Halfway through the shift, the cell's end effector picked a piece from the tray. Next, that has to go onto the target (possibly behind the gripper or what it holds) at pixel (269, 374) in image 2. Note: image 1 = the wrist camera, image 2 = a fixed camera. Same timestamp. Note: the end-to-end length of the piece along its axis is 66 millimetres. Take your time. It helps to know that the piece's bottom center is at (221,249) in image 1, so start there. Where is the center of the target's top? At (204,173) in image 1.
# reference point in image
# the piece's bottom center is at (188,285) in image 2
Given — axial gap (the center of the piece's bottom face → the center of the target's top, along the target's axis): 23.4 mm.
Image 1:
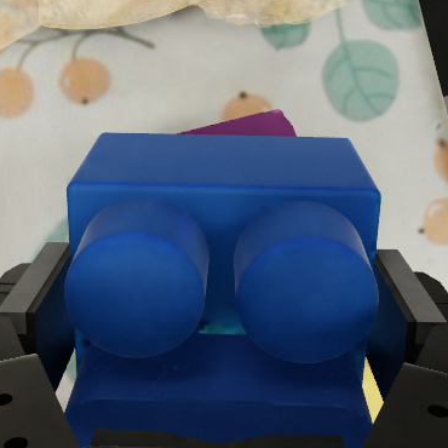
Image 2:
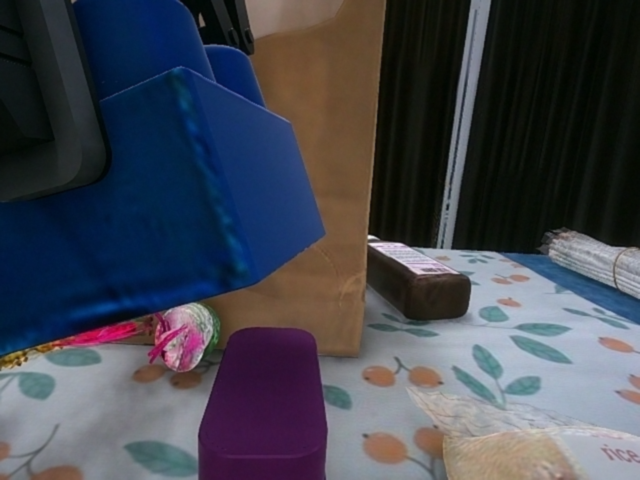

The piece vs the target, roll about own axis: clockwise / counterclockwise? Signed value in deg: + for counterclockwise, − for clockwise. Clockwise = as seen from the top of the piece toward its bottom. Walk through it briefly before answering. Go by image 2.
Across its bottom, its midline runs from (88,314) to (303,251)
Matched to the target, that would run from (67,323) to (307,247)
So it's rolled about 15° clockwise
Final answer: -15
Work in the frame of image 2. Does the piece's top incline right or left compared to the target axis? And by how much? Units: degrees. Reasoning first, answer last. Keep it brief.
Bottom at (188,285)
50 mm back along its center line: (120,89)
If it were straight, that would be at (186,72)
The difference has a component of 74.8 px left
At about 4.61 px/mm, that's 74.8 / 4.61 = 16.2 mm
Its top leans asin(16.2 / 50) = 19° that way, so its bottom points right
Final answer: 19° left
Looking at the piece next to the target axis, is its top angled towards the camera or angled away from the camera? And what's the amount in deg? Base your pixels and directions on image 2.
12° away
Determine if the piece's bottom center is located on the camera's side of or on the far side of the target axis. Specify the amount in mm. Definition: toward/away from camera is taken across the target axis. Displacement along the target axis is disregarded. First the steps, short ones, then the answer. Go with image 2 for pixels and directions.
Bottom at (188,285), target at (269,374)
Gap along the axis ≈ 23.4 mm
Pushed straight on, it lands at (189,369)
Its miss has a component of 8.8 px away from the camera
Scale that way ≈ 2.03 px/mm
Offset = 8.8 / 2.03 = 4.3 mm
Final answer: 4.3 mm to the far side
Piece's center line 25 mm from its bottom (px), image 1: (220,299)
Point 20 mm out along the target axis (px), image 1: (207,170)
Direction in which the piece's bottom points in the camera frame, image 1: [0.03, -0.32, 0.95]
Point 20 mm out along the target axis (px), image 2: (271,302)
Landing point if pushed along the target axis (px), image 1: (217,244)
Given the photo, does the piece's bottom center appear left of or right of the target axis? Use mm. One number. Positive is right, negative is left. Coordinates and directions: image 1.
3.7
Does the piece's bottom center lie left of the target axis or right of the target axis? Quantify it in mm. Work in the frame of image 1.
3.7 mm right
